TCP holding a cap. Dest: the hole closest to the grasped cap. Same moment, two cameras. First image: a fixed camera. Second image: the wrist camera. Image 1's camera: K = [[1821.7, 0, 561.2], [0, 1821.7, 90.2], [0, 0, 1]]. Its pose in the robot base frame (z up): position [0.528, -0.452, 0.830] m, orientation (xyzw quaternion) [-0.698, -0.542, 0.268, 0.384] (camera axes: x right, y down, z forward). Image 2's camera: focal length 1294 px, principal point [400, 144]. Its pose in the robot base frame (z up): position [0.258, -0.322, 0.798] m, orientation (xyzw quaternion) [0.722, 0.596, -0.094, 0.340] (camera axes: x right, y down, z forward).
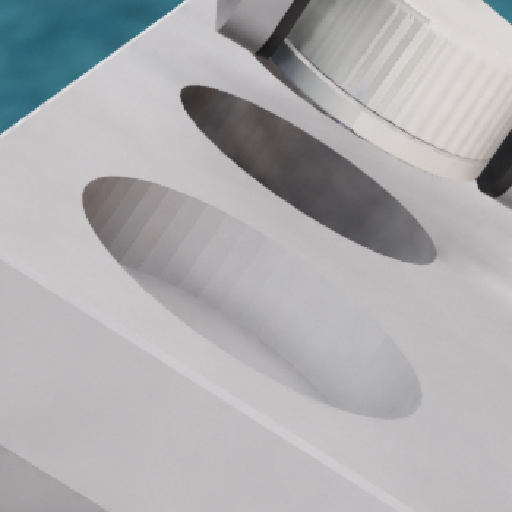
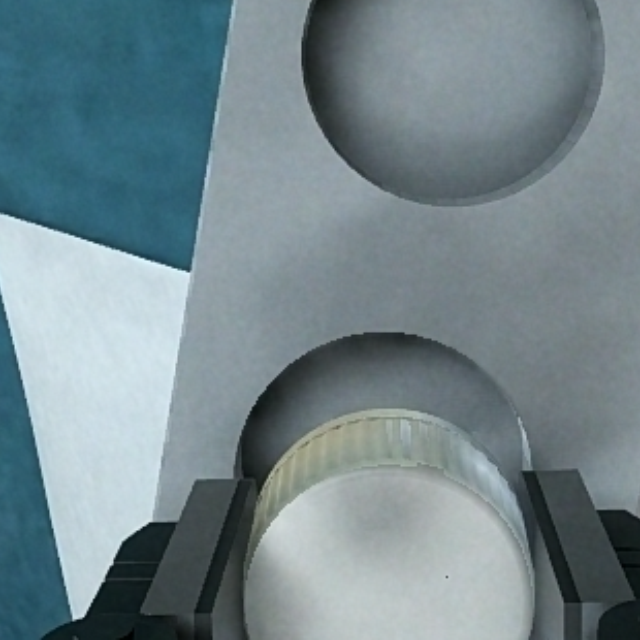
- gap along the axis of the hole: 12.3 mm
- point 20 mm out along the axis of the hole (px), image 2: [384, 535]
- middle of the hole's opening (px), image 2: [383, 479]
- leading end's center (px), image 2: [387, 539]
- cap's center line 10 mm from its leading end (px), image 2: [388, 577]
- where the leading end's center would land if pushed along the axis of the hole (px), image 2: [386, 504]
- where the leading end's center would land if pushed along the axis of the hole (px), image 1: [315, 182]
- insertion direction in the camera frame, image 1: [-0.57, 0.81, 0.11]
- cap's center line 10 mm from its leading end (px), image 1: [415, 38]
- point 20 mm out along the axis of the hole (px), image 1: [399, 44]
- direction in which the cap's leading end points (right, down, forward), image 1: [-0.57, 0.80, 0.18]
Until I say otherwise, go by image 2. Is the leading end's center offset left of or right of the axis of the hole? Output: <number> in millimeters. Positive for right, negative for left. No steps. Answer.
0.3
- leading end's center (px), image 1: [370, 102]
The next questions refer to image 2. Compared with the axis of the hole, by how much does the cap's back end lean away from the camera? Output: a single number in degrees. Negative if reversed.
3.9
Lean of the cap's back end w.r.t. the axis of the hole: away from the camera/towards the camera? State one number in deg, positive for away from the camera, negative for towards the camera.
3.9
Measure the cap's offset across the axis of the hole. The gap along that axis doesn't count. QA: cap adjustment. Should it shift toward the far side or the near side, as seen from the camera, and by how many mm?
Near side, 3.3 mm
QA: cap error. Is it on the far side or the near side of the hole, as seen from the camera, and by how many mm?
Far side, 3.3 mm
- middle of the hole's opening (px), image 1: [311, 173]
